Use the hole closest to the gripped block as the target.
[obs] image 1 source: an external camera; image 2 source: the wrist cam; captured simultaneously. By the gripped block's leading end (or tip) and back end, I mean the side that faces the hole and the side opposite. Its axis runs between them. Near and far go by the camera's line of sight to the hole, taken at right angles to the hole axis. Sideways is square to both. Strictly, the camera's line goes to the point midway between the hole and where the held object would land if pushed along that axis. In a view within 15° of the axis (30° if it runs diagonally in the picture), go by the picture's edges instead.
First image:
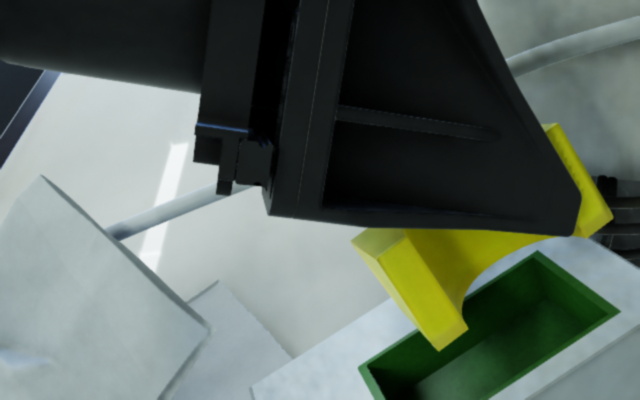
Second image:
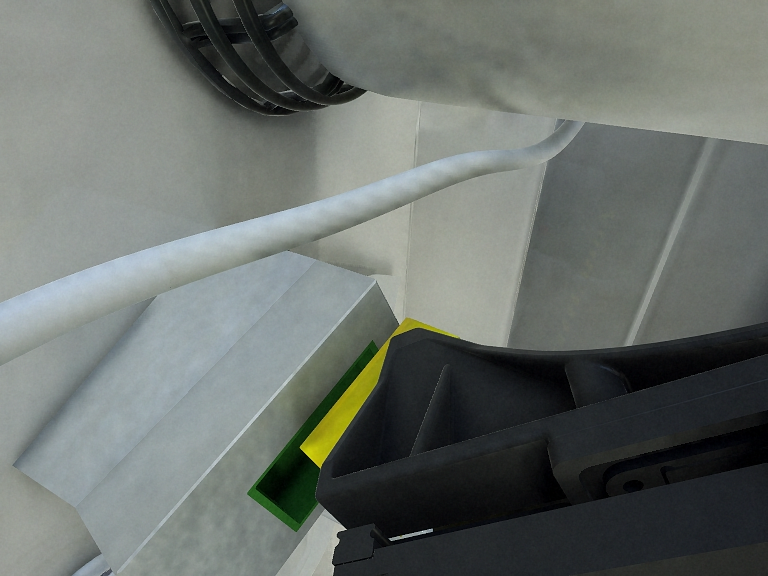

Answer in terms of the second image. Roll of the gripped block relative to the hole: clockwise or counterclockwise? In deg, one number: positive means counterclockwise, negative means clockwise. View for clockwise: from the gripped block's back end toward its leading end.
2

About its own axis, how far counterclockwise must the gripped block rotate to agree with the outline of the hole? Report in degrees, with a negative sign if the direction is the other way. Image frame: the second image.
-2

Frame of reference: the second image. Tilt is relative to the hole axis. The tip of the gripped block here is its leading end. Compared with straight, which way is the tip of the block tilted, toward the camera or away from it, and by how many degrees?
Away from the camera, 15°

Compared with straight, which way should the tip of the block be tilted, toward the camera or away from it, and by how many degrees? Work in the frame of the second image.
Toward the camera, 15°

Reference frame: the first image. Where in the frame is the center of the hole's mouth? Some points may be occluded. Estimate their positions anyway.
(478, 341)

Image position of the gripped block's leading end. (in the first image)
(500, 269)

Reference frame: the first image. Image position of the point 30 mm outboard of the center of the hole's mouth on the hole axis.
(443, 270)

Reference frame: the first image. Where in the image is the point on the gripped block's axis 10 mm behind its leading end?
(483, 243)

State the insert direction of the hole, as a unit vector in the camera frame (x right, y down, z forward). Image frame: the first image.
[0.44, 0.76, 0.47]

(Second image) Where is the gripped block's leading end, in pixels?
(377, 403)

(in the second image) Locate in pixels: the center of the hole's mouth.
(335, 435)

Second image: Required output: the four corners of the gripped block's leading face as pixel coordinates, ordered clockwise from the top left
(405, 317), (444, 366), (348, 492), (297, 447)

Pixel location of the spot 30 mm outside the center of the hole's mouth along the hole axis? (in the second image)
(391, 472)

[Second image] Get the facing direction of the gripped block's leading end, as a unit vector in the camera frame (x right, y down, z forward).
[-0.56, -0.11, 0.82]

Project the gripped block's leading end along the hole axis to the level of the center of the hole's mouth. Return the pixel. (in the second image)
(355, 390)

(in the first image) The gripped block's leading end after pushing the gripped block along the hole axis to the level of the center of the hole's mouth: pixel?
(511, 297)

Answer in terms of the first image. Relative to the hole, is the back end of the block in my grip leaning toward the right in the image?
No

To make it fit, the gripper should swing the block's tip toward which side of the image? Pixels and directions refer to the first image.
Left
